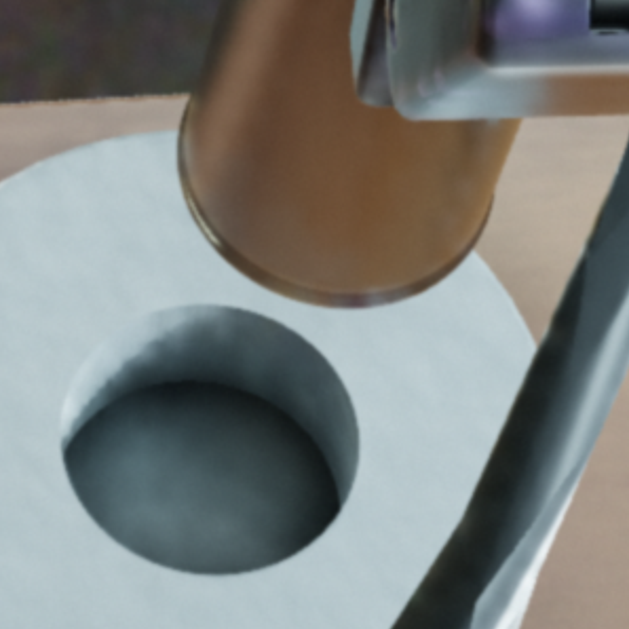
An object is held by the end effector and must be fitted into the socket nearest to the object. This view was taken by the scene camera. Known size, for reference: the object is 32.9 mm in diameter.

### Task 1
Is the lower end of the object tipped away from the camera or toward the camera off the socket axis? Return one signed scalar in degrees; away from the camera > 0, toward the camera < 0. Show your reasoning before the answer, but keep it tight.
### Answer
If it were straight, the object would be seen about 29° from end-on
It's seen about 30° from end-on
Its rear end leans 30 - 29 = 1° away from the camera, so its lower end points toward the camera
=> -1

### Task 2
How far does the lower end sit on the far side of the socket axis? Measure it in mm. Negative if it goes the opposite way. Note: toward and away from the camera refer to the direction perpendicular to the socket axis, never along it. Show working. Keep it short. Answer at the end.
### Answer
Lower end at (335, 167), socket at (210, 438)
Gap along the axis ≈ 59.9 mm
Pushed straight in, it lands at (278, 421)
Its miss has a component of 30.6 px away from the camera
Scale that way ≈ 8.02 px/mm
Offset = 30.6 / 8.02 = 3.8 mm
=> 3.8

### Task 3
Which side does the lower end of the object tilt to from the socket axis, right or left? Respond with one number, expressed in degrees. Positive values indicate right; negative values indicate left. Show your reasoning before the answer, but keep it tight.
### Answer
Lower end at (335, 167)
10 mm back along its center line: (351, 120)
If it were straight, that would be at (346, 120)
The difference has a component of 5.2 px right
At about 9.95 px/mm, that's 5.2 / 9.95 = 0.5 mm
Its rear end leans asin(0.5 / 10) = 3° that way, so its lower end points left
=> -3

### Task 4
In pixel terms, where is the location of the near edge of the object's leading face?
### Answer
(306, 306)

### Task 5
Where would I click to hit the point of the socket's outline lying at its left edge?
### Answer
(63, 406)

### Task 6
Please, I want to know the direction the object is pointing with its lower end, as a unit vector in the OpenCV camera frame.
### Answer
[-0.19, 0.42, 0.89]

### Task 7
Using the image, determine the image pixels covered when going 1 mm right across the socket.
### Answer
9.0
